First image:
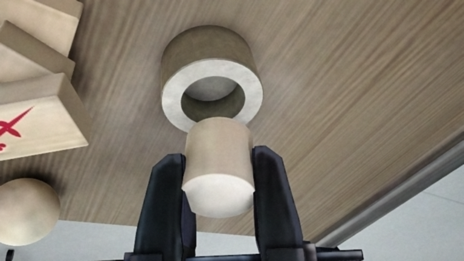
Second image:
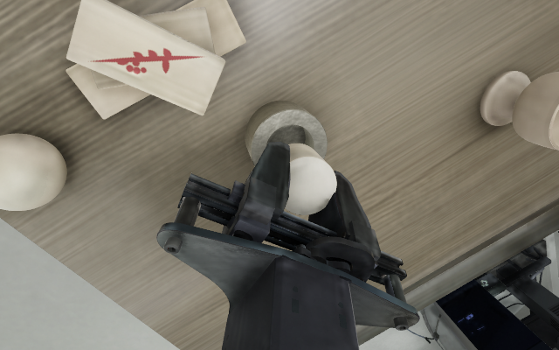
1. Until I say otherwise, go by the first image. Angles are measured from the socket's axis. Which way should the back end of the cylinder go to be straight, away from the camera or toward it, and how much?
Away from the camera, 3 degrees.

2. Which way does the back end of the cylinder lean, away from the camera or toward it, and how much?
Toward the camera, 3 degrees.

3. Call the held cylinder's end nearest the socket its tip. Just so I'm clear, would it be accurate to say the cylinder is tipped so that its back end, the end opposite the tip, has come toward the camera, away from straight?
Yes

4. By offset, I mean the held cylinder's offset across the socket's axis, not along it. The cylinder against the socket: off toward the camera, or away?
away

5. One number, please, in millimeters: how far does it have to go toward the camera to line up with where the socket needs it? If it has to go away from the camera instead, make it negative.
+4.8 mm

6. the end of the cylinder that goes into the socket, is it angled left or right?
right

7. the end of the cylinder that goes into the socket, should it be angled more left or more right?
left
